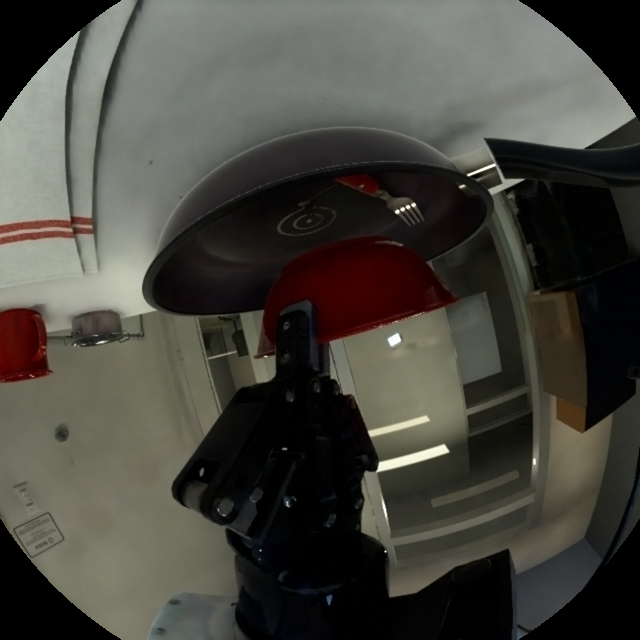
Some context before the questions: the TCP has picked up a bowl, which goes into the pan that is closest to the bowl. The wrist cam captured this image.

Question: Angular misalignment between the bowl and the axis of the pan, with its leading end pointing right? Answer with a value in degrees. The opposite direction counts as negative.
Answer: -0.9
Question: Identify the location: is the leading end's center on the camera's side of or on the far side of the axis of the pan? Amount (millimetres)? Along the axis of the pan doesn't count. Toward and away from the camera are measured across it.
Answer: Hard to tell from this view: probably between 46.0 mm to the camera's side and 29.0 mm to the camera's side. I'd look again from closer, or from another side.
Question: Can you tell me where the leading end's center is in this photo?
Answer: (337, 261)
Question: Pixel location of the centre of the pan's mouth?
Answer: (325, 272)
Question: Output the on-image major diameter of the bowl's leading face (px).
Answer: 118
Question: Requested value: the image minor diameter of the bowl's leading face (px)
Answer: 31
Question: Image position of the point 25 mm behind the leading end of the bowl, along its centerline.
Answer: (346, 291)
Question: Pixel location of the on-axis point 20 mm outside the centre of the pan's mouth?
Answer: (330, 293)
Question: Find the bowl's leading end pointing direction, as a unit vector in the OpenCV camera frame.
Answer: [-0.27, -0.96, 0.06]
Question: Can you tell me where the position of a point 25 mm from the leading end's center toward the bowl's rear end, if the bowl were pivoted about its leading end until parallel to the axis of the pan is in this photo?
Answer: (346, 291)
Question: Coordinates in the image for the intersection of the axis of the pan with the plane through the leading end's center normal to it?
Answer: (325, 274)
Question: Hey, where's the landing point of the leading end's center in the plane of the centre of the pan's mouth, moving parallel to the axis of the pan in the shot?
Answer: (337, 259)
